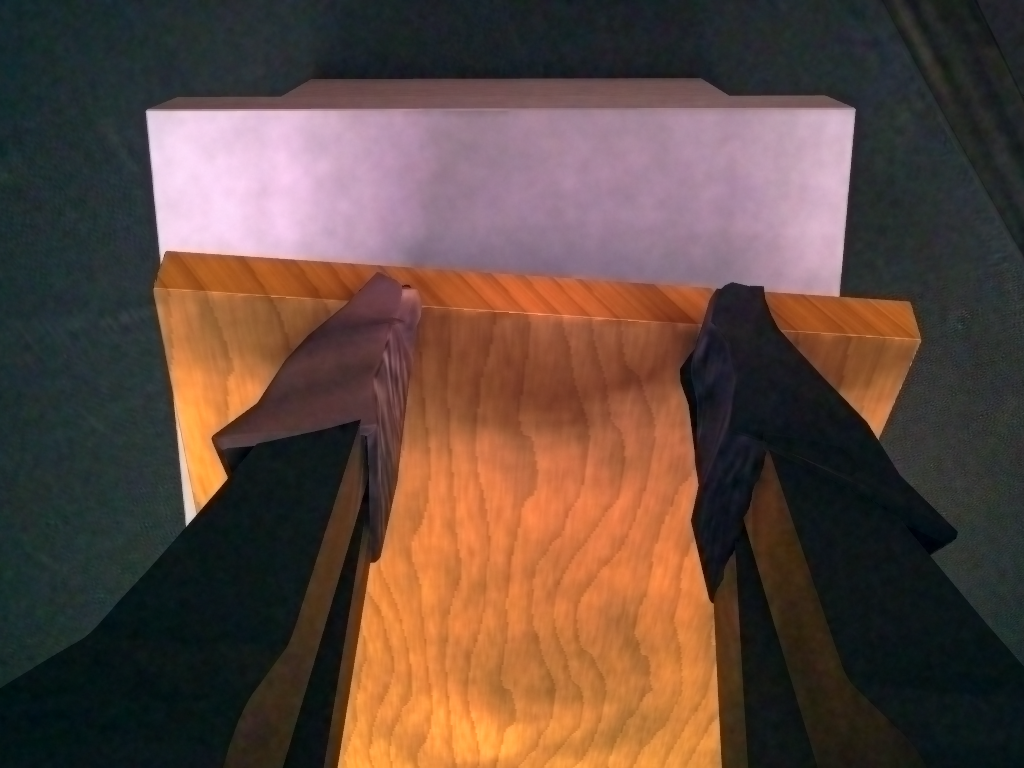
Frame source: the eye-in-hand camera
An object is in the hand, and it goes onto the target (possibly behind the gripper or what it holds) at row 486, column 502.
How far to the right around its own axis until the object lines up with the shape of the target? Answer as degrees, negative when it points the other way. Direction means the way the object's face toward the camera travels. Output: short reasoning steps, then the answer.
Across its leading end, its midline runs from (219, 553) to (792, 588)
Matched to the target, that would run from (222, 565) to (796, 576)
So it's rolled about 4° to the right
So: -4
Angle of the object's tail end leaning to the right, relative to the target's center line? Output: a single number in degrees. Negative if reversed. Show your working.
Leading end at (508, 571)
10 mm back along its center line: (506, 626)
If it were straight, that would be at (507, 602)
The difference has a component of 1.3 px to the left
At about 6.66 px/mm, that's 1.3 / 6.66 = 0.2 mm
Its tail end leans asin(0.2 / 10) = 1° that way, so its leading end points to the right
So: -1
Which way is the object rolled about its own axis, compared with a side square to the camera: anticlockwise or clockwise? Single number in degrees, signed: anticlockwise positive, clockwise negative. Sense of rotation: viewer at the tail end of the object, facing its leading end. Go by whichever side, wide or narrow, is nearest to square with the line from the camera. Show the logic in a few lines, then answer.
Across its leading end, its midline runs from (219, 553) to (792, 588)
Square to the camera, that would run from (221, 561) to (795, 581)
So it's rolled about 3° clockwise
So: -3
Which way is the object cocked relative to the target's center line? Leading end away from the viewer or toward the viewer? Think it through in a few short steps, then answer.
Leading end at (508, 571)
10 mm back along its center line: (506, 626)
If it were straight, that would be at (507, 602)
The difference has a component of 27.3 px away from the viewer
At about 5.9 px/mm, that's 27.3 / 5.9 = 4.6 mm
Its tail end leans asin(4.6 / 10) = 27° that way, so its leading end points toward the viewer
So: Toward
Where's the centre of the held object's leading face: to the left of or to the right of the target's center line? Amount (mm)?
1.1 mm right
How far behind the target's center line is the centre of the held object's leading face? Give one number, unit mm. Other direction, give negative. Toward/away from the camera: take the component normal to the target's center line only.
0.7
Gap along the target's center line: 31.4 mm
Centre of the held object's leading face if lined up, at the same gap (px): (501, 567)
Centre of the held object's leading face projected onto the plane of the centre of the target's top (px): (508, 490)
